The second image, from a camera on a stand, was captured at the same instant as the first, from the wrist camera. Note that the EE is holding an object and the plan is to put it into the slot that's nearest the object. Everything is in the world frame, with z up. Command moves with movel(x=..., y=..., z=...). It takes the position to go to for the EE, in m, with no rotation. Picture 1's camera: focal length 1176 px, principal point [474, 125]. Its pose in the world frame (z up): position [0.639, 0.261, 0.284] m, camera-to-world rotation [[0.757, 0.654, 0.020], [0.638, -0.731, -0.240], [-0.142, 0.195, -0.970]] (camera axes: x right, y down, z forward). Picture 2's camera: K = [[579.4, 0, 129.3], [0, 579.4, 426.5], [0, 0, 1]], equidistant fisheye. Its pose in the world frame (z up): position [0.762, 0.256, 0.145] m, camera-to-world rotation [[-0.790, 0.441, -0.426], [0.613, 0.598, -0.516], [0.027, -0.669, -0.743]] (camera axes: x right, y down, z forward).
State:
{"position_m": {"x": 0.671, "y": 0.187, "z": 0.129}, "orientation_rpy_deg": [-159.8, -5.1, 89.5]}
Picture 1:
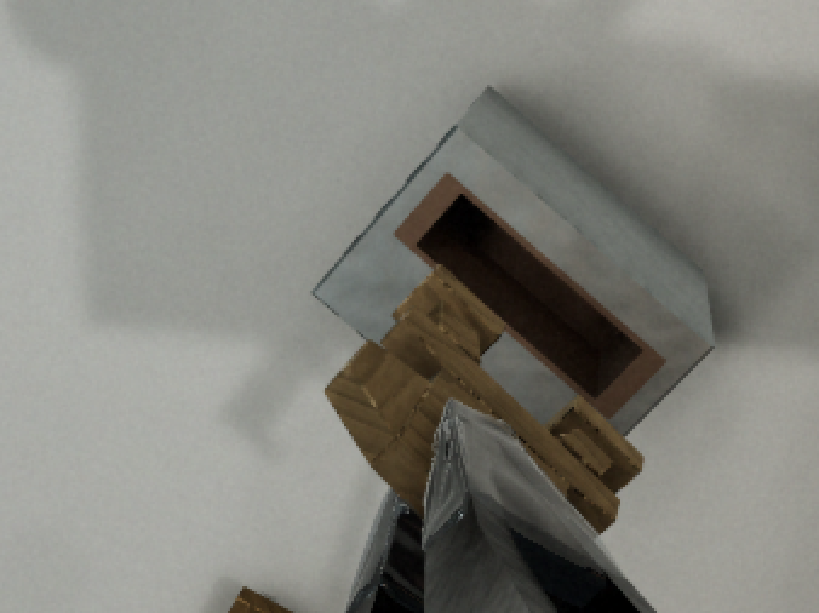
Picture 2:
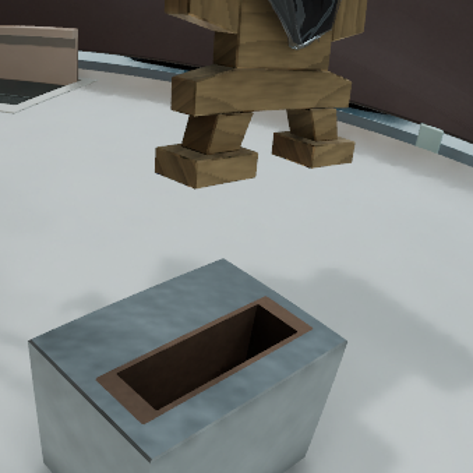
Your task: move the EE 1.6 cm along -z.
movel(x=0.671, y=0.187, z=0.113)
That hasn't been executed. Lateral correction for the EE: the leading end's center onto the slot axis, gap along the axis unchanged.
movel(x=0.671, y=0.181, z=0.129)
